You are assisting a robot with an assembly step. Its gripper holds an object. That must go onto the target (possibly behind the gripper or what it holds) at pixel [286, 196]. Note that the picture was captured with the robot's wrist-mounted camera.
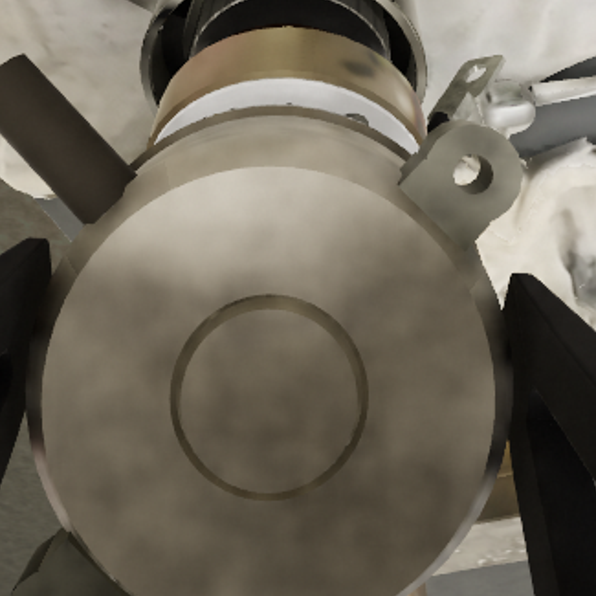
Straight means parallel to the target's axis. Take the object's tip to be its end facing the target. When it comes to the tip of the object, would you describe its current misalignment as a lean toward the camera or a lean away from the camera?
Away
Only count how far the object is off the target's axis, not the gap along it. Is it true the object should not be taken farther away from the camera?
Yes
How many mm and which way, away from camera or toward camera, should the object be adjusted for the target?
6 mm toward the camera.
